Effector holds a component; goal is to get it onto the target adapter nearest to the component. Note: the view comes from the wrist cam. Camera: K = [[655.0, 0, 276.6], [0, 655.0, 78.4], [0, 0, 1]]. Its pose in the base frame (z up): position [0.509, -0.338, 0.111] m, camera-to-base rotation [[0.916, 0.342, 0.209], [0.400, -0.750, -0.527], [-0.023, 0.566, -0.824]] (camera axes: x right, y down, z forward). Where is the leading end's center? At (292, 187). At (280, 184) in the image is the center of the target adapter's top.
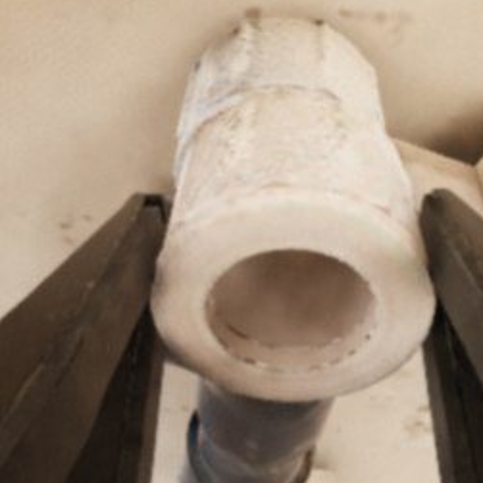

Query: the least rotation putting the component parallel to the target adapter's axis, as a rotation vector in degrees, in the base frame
[5, 2, 0]

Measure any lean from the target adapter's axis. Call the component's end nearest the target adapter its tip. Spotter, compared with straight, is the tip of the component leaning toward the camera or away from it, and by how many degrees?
Away from the camera, 6°

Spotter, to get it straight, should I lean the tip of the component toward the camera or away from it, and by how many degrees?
Toward the camera, 6°

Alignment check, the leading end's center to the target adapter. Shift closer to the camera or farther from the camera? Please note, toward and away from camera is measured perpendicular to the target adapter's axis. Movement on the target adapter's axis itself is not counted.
farther

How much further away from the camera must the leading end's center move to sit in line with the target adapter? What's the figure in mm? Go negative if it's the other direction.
+2.2

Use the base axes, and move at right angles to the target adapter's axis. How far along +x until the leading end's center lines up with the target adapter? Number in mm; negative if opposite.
-1.1

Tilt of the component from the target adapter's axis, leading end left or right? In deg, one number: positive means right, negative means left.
0

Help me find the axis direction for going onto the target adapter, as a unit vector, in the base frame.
[0.00, 0.00, -1.00]

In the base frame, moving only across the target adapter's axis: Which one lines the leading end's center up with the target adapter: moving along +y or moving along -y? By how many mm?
2.9 mm -y

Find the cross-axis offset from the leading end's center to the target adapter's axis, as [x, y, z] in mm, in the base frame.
[-1.1, -2.9, 0.0]

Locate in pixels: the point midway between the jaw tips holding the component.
(291, 225)

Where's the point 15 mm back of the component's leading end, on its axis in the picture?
(292, 250)

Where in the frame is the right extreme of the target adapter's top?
(388, 186)

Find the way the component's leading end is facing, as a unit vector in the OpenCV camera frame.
[0.02, -0.48, 0.88]

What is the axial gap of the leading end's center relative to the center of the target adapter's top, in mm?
3.0

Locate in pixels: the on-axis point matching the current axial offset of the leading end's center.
(279, 196)

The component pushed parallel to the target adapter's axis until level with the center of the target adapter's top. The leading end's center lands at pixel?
(292, 175)
